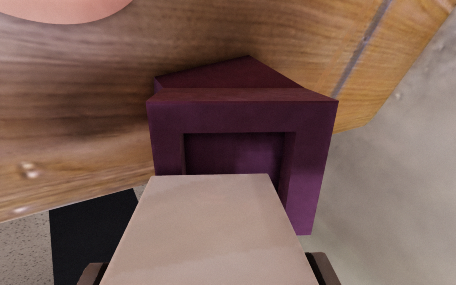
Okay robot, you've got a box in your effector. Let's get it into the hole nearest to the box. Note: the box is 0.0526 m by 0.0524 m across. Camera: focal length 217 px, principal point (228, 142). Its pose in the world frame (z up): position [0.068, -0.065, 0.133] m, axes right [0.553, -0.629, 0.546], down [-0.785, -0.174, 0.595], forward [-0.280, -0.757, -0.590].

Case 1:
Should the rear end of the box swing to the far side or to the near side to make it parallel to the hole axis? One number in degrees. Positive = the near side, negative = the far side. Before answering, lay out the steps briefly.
If it were straight, the box would be seen about 42° from end-on
It's seen about 43° from end-on
Its rear end leans 43 - 42 = 1° to the far side, so its leading end points to the near side
Answer: 1
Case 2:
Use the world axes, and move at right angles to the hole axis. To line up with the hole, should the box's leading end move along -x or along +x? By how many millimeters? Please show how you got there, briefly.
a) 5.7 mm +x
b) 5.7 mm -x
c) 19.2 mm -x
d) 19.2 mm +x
Move right ≈ 14.9 mm, along [0.62, -0.64, 0.46]
Move to the far side ≈ -12.6 mm, along [-0.79, -0.50, 0.36]
x: 14.9 × 0.62 + -12.6 × -0.79 = 19.2 mm
Answer: d
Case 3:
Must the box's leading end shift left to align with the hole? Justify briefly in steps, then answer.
Leading end at (211, 219), hole at (237, 183)
Gap along the axis ≈ 10.4 mm
Pushed straight in, it lands at (211, 205)
Its miss has a component of 28.2 px left
Scale that way ≈ 1.9 px/mm
Offset = 28.2 / 1.9 = 14.8 mm
Answer: No
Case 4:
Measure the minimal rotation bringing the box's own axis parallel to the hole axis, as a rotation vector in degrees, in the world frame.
[0, 0, 0]
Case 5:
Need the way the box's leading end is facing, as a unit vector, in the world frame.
[0.01, -0.58, -0.81]
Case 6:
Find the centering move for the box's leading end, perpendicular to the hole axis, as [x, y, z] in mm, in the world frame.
[19.0, -3.2, 2.3]
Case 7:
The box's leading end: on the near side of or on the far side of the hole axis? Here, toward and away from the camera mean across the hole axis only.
Far side
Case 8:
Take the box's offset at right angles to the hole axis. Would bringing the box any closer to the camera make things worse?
No
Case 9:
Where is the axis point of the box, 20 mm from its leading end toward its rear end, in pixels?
(211, 254)
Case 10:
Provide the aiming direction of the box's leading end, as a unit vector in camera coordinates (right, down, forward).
[-0.07, -0.39, 0.92]
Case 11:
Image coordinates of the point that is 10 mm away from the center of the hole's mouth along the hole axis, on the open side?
(239, 194)
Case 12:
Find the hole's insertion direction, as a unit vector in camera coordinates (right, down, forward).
[-0.08, -0.38, 0.92]
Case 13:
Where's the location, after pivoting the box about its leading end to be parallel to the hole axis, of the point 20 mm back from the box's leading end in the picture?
(211, 254)
